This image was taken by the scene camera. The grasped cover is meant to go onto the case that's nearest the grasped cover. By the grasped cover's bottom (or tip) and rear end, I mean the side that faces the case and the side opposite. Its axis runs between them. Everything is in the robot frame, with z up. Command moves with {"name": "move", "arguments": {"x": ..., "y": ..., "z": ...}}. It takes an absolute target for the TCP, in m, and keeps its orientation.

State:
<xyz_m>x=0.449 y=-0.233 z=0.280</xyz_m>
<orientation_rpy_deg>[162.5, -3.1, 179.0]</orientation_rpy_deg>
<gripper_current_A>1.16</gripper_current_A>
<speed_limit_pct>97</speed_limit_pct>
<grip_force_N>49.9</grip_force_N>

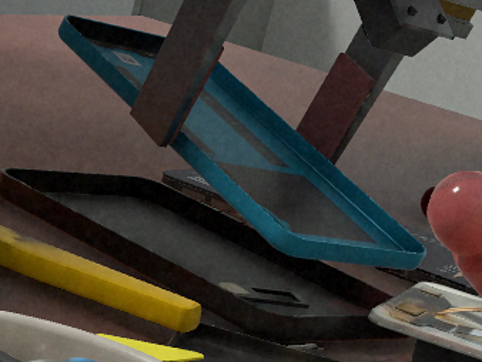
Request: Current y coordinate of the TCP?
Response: -0.233
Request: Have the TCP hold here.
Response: {"name": "move", "arguments": {"x": 0.449, "y": -0.233, "z": 0.280}}
